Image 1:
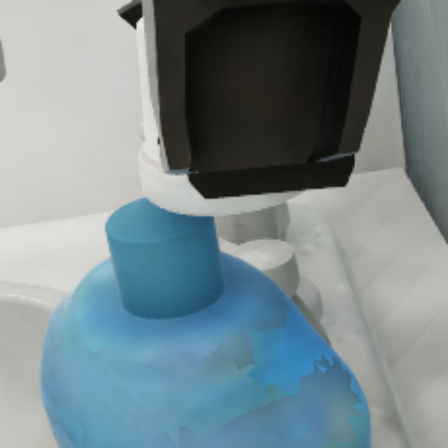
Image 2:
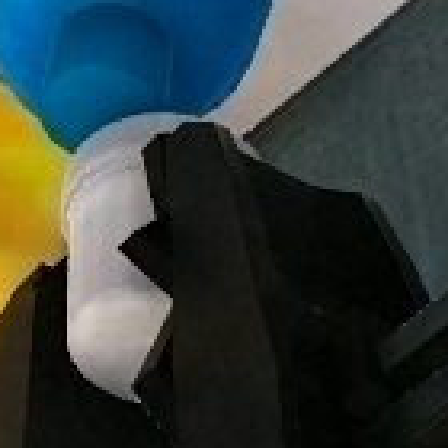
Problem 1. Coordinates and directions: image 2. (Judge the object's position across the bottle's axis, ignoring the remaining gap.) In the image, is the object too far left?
No

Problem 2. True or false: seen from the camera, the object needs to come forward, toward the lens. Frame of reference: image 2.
True
